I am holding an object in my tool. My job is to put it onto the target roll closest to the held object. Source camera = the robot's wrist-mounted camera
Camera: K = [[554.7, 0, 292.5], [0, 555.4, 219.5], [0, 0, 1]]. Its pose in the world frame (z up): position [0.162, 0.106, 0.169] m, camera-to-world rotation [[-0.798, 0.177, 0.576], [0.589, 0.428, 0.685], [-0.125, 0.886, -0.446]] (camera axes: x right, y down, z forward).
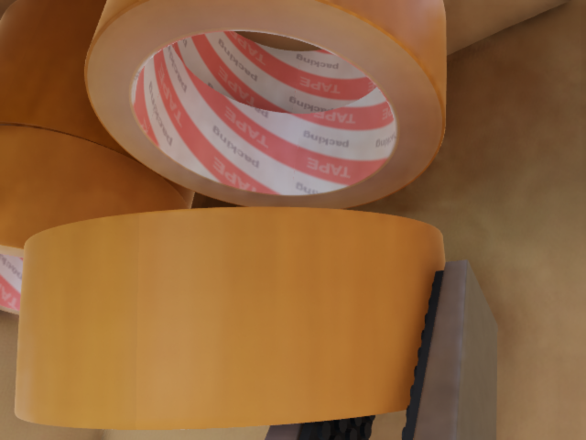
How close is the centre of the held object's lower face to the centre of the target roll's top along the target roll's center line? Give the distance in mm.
39 mm

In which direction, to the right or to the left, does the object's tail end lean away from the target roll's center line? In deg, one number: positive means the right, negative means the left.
+11.4

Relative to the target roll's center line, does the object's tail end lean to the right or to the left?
Right

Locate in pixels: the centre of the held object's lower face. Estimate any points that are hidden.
[241, 250]

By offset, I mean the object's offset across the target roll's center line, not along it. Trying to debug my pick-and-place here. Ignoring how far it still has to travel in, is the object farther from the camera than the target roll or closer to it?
Closer

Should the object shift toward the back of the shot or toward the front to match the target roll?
Toward the back

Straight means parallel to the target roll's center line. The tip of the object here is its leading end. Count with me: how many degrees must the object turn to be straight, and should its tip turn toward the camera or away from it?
13.7 degrees, away from the camera.

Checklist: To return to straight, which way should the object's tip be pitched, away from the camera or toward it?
The tip should be pitched 13.7° away from the camera.

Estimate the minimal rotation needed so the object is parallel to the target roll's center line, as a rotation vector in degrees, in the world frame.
[18, -2, 0]

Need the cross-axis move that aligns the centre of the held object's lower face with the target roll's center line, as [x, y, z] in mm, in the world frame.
[0.9, 1.2, 0.0]

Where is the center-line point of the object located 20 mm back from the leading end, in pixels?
[242, 329]

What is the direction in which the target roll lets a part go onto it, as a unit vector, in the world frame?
[0.00, 0.00, -1.00]

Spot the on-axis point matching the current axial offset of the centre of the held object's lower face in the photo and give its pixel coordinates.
[241, 252]

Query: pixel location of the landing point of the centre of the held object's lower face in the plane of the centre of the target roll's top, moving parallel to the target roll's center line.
[263, 126]

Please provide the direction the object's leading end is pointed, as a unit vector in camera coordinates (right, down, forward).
[-0.04, -0.98, 0.20]

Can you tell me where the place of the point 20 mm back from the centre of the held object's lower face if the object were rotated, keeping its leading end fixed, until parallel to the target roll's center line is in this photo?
[227, 325]

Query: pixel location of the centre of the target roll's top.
[263, 129]
